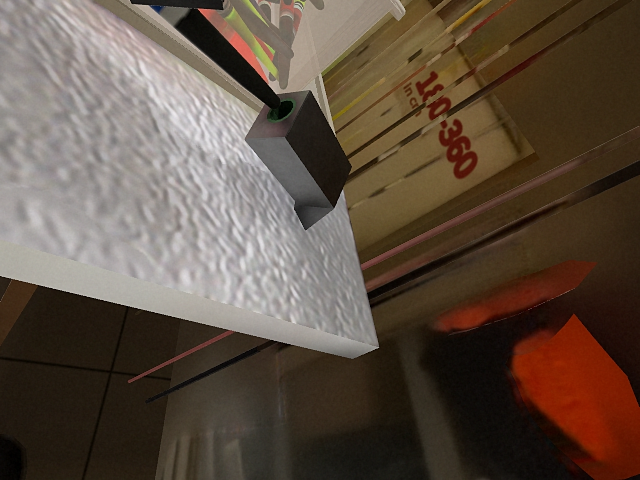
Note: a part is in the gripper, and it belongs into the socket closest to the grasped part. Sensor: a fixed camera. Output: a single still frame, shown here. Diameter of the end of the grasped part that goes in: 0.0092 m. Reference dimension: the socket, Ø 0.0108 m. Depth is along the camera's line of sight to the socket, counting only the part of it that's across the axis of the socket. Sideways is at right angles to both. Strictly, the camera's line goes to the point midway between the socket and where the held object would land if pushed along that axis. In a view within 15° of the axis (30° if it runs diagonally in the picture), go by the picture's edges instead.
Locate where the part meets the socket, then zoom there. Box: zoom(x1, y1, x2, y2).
zoom(190, 20, 320, 150)
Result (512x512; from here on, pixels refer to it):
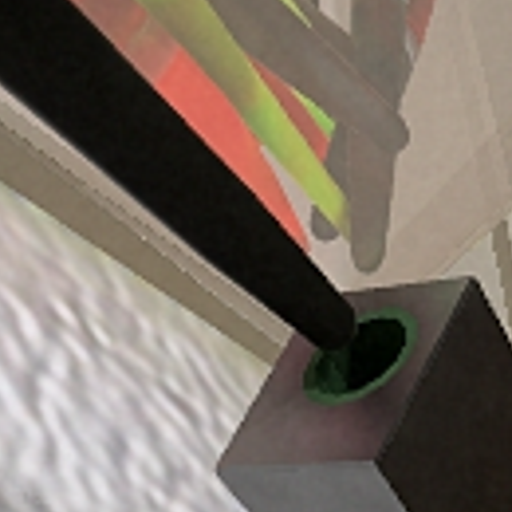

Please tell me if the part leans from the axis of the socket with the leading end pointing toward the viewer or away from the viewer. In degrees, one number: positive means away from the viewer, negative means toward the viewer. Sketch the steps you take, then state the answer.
If it were straight, the part would be seen about 61° from end-on
It's seen about 70° from end-on
Its back end leans 70 - 61 = 9° away from the viewer, so its leading end points toward the viewer
Answer: -9

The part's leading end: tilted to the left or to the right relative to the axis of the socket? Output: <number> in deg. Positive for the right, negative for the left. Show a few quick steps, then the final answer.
Leading end at [346, 338]
30 mm back along its center line: [96, 101]
If it were straight, that would be at [162, 56]
The difference has a component of 81.7 px to the left
At about 11.8 px/mm, that's 81.7 / 11.8 = 6.9 mm
Its back end leans asin(6.9 / 30) = 13° that way, so its leading end points to the right
Answer: +13

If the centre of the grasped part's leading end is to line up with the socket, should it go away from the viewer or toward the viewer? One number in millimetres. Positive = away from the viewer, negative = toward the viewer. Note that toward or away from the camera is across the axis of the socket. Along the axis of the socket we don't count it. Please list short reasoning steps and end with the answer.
Leading end at [346, 338], socket at [359, 355]
Gap along the axis ≈ 0.8 mm
Pushed straight in, it lands at [350, 344]
Its miss has a component of 15.0 px away from the viewer
Scale that way ≈ 5.25 px/mm
Offset = 15.0 / 5.25 = 2.9 mm
Answer: -2.9
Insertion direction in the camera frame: [0.42, 0.49, 0.76]
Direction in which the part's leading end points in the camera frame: [0.65, 0.45, 0.61]
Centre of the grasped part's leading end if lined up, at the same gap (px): [355, 350]
